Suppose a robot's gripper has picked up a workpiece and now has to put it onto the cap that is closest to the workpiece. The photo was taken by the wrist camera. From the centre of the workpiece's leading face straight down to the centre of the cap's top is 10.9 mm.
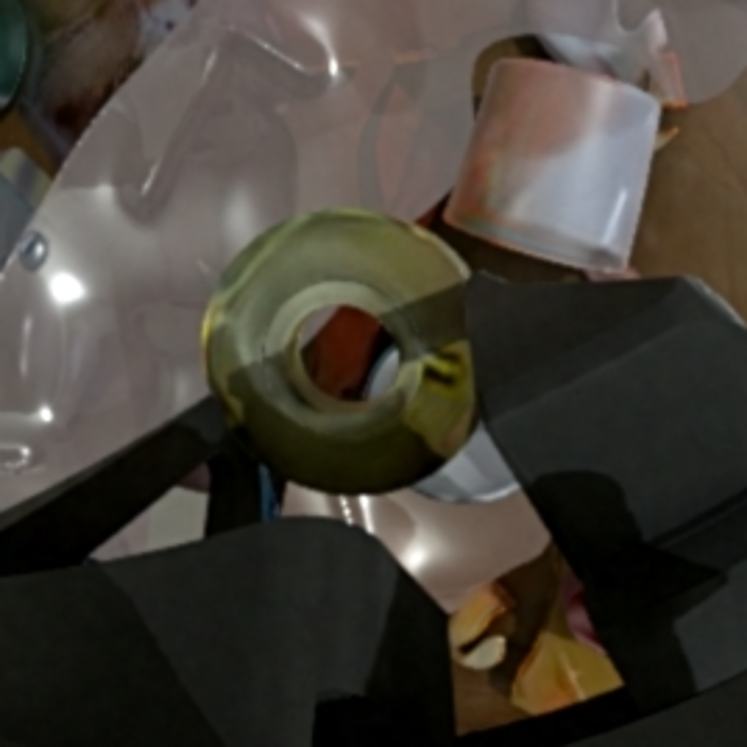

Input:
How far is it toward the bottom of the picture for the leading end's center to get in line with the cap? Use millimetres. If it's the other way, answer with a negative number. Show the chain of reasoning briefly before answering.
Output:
Leading end at (351, 350), cap at (457, 419)
Gap along the axis ≈ 10.9 mm
Pushed straight on, it lands at (368, 336)
Its miss has a component of 74.3 px toward the top of the picture
Scale that way ≈ 4.27 px/mm
Offset = 74.3 / 4.27 = 17.4 mm
So: 17.4
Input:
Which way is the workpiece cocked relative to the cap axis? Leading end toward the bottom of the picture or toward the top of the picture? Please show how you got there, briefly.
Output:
Leading end at (351, 350)
10 mm back along its center line: (339, 361)
If it were straight, that would be at (333, 364)
The difference has a component of 3.8 px toward the top of the picture
At about 4.96 px/mm, that's 3.8 / 4.96 = 0.8 mm
Its tail end leans asin(0.8 / 10) = 5° that way, so its leading end points toward the bottom of the picture
So: down
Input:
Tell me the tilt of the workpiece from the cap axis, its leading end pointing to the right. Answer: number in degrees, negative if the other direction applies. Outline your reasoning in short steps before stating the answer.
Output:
Leading end at (351, 350)
10 mm back along its center line: (339, 361)
If it were straight, that would be at (333, 364)
The difference has a component of 5.8 px to the right
At about 5.01 px/mm, that's 5.8 / 5.01 = 1.2 mm
Its tail end leans asin(1.2 / 10) = 7° that way, so its leading end points to the left
So: -7
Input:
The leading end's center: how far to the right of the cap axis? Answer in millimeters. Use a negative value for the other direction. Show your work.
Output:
Leading end at (351, 350), cap at (457, 419)
Gap along the axis ≈ 10.9 mm
Pushed straight on, it lands at (368, 336)
Its miss has a component of 91.8 px to the left
Scale that way ≈ 4.5 px/mm
Offset = 91.8 / 4.5 = 20.4 mm
So: -20.4
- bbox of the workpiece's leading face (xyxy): [221, 209, 495, 479]
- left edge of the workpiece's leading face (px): (221, 337)
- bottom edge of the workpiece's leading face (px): (347, 478)
